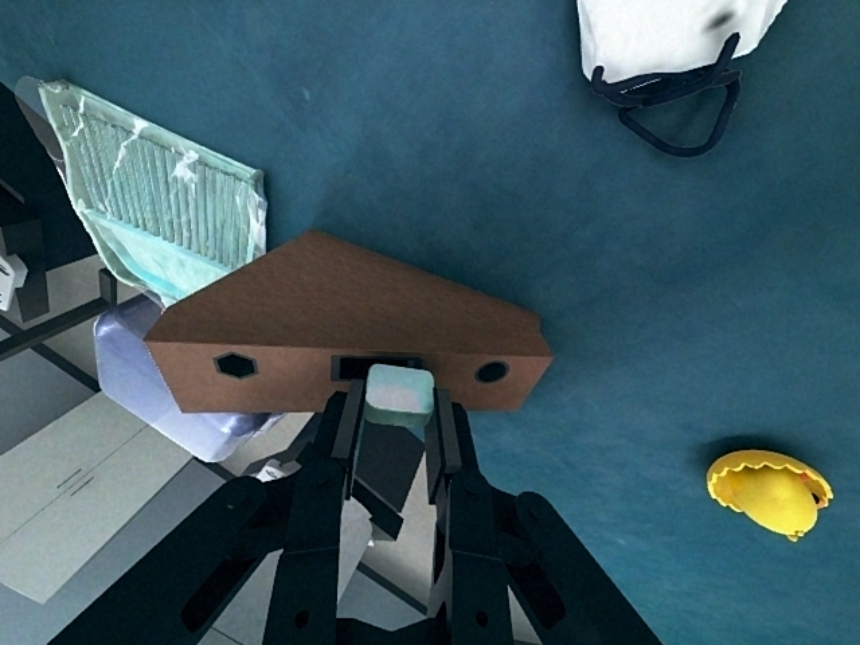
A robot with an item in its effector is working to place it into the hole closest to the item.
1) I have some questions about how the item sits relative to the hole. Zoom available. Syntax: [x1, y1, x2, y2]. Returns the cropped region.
[300, 290, 480, 470]
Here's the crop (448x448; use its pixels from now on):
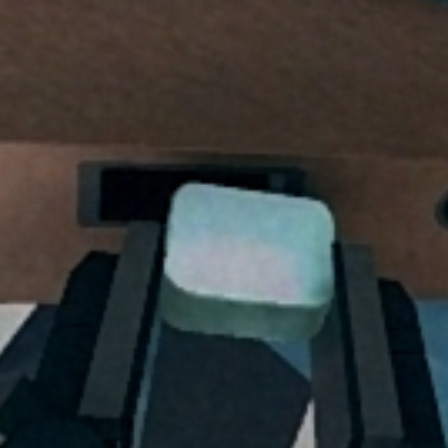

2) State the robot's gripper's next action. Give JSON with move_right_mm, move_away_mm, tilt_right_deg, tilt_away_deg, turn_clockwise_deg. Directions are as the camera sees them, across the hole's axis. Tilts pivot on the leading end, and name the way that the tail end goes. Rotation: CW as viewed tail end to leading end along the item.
{"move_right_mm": -9.8, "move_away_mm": -0.5, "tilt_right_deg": 7, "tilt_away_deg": 5, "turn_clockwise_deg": -1}

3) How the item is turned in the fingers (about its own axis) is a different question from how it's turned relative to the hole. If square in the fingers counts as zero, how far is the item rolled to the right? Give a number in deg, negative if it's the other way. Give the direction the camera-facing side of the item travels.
2.4

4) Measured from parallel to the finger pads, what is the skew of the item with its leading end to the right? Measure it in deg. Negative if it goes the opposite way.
0.5
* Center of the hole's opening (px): [192, 197]
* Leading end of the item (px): [250, 211]
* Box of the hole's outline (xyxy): [98, 167, 287, 224]
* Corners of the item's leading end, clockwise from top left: [178, 180], [330, 202], [318, 239], [172, 219]
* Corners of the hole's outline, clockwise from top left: [100, 167], [287, 173], [273, 224], [98, 221]
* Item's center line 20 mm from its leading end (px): [244, 308]
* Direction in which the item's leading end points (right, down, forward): [-0.03, -0.60, 0.80]
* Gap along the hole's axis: 3.5 mm
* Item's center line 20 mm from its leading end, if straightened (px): [260, 314]
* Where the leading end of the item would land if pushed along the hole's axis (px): [249, 195]
